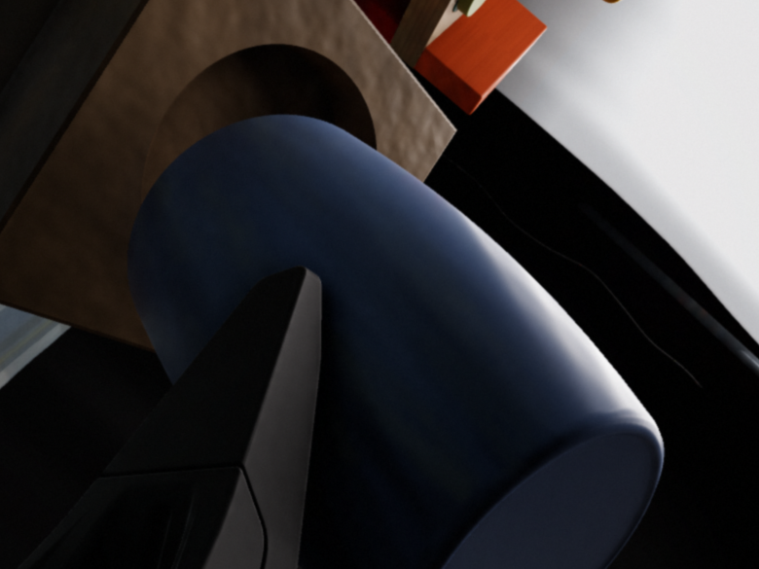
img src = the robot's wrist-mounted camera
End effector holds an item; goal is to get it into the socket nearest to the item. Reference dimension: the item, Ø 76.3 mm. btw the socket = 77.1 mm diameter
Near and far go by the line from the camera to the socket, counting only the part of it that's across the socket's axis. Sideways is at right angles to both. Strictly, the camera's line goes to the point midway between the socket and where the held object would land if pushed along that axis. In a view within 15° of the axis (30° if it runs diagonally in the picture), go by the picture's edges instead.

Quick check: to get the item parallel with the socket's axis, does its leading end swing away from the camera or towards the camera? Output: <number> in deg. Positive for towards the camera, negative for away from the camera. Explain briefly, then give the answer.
Leading end at [274, 254]
50 mm back along its center line: [363, 352]
If it were straight, that would be at [395, 341]
The difference has a component of 18.5 px towards the camera
At about 2.75 px/mm, that's 18.5 / 2.75 = 6.7 mm
Its back end leans asin(6.7 / 50) = 8° that way, so its leading end points away from the camera
Answer: 8
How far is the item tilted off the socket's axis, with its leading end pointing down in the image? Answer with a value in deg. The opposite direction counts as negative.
-6
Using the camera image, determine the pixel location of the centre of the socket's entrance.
[274, 186]
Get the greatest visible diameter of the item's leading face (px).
283 px
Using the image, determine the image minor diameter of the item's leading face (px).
239 px
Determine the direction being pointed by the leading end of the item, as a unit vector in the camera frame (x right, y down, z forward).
[-0.51, -0.47, 0.72]
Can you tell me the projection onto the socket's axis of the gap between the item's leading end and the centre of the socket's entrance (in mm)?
15.4 mm
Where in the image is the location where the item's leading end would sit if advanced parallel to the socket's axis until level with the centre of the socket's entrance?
[246, 234]
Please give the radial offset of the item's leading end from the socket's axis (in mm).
16.0 mm
